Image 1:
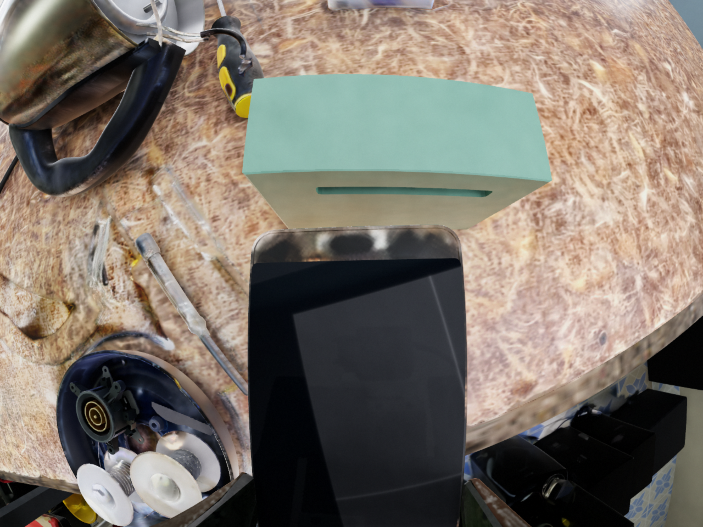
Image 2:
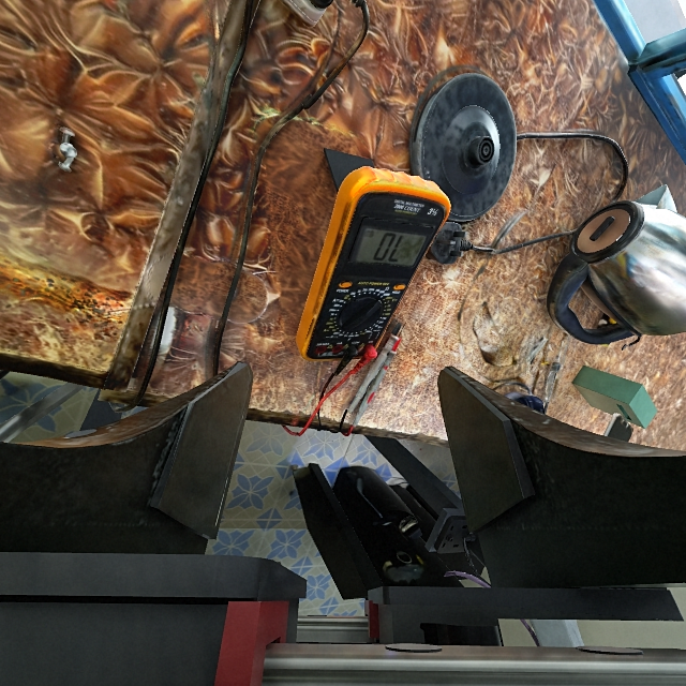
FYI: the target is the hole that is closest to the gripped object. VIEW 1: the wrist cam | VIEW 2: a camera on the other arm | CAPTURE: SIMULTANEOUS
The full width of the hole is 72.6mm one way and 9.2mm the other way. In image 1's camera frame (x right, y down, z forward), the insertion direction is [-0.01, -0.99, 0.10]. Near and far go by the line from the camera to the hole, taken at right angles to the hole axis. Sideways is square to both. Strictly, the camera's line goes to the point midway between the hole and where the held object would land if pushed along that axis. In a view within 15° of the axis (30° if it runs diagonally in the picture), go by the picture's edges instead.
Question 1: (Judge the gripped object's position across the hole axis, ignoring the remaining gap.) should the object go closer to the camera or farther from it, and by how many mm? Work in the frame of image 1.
farther from the camera, 17.3 mm
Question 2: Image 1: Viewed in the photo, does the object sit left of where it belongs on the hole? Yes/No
Yes
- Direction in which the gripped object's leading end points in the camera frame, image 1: [-0.01, -0.98, 0.21]
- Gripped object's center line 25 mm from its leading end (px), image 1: (355, 302)
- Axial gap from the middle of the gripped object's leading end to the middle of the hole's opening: 18.7 mm
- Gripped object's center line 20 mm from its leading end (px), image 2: (619, 430)
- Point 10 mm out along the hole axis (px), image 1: (408, 215)
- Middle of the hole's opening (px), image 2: (624, 412)
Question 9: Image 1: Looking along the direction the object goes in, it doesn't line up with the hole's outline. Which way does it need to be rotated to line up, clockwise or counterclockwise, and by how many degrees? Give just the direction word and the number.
clockwise 6
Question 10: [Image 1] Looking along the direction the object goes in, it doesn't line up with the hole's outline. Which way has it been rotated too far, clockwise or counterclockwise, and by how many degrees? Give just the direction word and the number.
counterclockwise 6
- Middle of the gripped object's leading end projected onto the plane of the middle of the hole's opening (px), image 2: (630, 411)
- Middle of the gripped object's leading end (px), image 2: (624, 420)
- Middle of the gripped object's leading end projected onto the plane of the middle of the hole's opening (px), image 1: (353, 177)
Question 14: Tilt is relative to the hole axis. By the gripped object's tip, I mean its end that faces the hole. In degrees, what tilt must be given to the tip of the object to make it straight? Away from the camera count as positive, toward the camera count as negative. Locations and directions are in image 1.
-7°
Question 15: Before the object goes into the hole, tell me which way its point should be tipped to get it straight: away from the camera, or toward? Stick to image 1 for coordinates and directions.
Toward
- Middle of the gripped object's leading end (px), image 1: (354, 228)
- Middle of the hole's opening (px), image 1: (407, 191)
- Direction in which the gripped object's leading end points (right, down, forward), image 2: [0.52, -0.85, 0.11]
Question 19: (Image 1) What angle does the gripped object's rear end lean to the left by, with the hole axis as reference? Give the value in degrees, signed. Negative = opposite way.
0
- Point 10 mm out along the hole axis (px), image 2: (621, 417)
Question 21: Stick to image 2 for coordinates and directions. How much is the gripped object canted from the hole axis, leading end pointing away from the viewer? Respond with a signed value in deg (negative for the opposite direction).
+3
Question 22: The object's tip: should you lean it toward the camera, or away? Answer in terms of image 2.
toward
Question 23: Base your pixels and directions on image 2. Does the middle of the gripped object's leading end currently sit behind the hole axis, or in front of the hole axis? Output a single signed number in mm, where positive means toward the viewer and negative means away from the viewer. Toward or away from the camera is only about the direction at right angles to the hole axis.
+25.5
